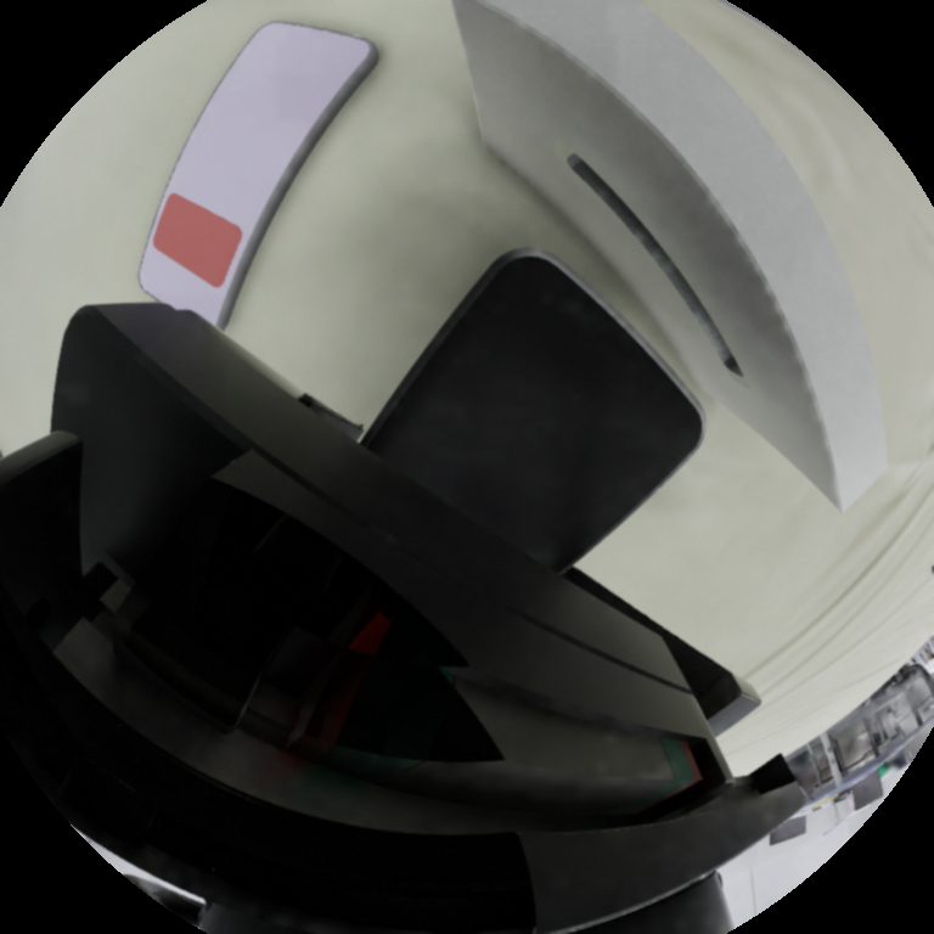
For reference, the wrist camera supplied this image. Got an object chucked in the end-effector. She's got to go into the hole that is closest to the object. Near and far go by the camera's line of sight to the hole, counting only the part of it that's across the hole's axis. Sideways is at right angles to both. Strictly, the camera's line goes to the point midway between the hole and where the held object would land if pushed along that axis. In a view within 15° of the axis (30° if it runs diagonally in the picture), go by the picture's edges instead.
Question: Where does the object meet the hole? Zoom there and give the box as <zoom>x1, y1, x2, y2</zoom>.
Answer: <zoom>290, 0, 830, 540</zoom>
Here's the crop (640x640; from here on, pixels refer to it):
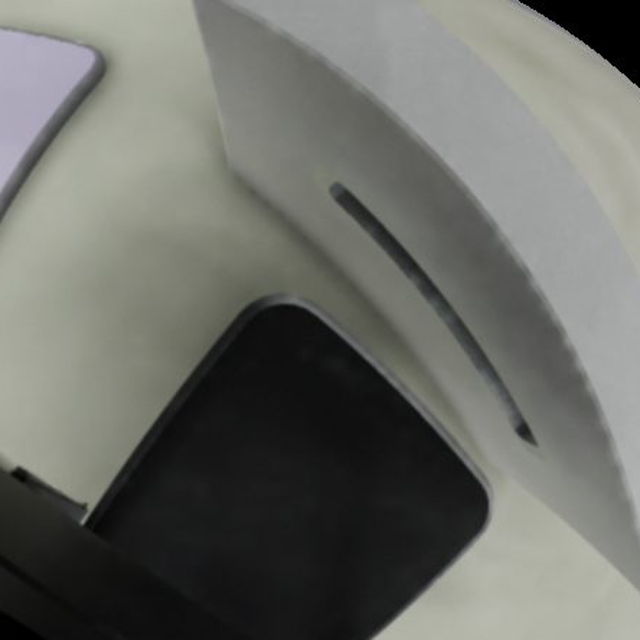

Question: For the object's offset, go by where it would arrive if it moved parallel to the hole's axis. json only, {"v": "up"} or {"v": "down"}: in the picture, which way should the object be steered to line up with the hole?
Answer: {"v": "up"}

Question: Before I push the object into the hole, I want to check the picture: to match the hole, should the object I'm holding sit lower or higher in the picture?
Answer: higher

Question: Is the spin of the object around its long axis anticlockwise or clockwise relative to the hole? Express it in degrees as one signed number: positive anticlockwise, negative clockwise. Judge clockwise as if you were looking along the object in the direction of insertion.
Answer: 0

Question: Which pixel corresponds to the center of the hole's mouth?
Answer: [449, 317]

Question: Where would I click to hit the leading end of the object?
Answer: [410, 392]

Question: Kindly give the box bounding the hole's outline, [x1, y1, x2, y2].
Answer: [329, 181, 533, 445]

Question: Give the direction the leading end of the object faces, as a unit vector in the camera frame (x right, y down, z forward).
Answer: [0.61, -0.69, -0.40]

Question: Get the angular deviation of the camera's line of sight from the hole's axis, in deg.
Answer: 71

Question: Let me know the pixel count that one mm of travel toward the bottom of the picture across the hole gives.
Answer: 4.5

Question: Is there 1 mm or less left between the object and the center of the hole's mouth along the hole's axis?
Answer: No

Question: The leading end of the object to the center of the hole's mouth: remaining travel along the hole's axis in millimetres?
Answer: 20 mm

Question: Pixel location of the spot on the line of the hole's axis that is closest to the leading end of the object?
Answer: [388, 369]

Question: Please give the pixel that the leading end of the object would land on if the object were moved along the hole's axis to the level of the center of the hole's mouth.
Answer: [472, 338]

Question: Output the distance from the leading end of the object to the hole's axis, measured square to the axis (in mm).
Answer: 7
